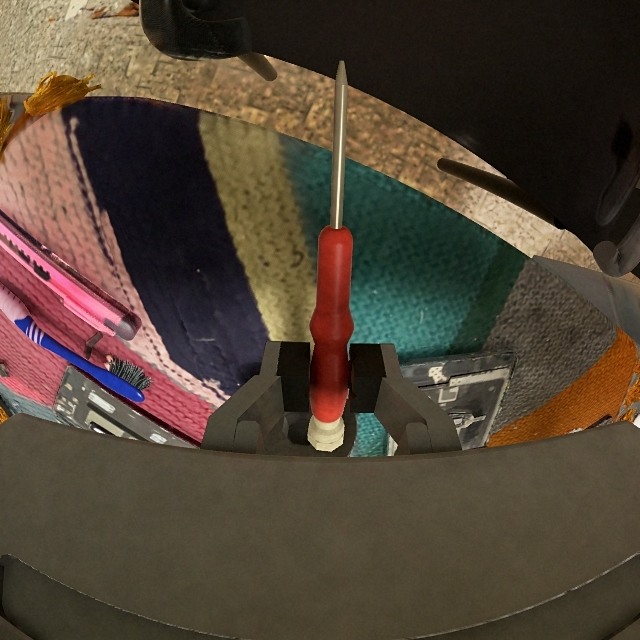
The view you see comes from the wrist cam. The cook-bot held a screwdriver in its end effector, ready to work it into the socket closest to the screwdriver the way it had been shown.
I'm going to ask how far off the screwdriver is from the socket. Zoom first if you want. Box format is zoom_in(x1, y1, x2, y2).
zoom_in(230, 310, 410, 490)
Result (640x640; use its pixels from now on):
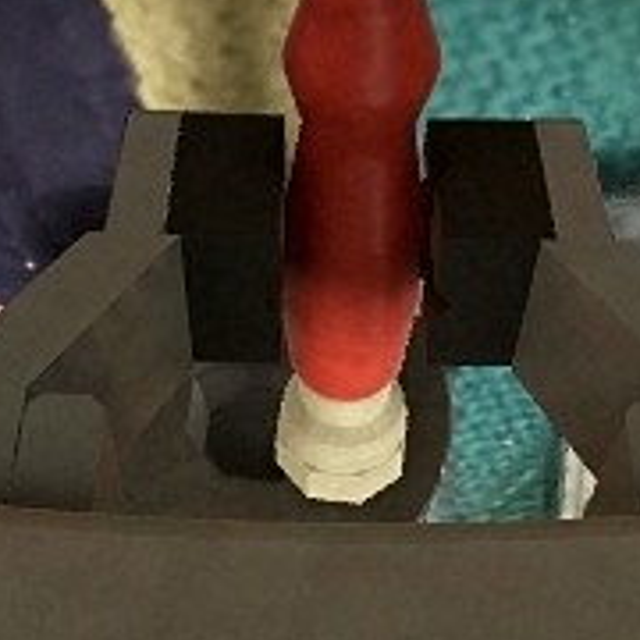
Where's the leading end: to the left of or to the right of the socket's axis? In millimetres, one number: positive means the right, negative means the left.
+10
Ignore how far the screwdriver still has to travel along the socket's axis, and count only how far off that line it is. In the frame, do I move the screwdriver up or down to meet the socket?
up
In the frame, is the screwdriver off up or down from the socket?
down
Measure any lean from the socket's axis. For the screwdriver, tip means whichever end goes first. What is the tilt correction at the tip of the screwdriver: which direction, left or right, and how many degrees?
Right, 1.8°
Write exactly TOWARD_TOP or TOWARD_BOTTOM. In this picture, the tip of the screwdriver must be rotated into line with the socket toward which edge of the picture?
TOWARD_TOP
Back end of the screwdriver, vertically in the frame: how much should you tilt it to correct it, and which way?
20.4°, down
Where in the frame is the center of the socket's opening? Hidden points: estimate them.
(258, 412)
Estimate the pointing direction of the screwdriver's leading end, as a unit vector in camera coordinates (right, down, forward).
[-0.02, 0.81, 0.59]
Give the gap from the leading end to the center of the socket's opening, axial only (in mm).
5
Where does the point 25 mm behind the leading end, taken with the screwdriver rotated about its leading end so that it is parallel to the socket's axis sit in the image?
(341, 397)
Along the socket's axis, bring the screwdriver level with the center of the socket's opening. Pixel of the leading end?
(340, 459)
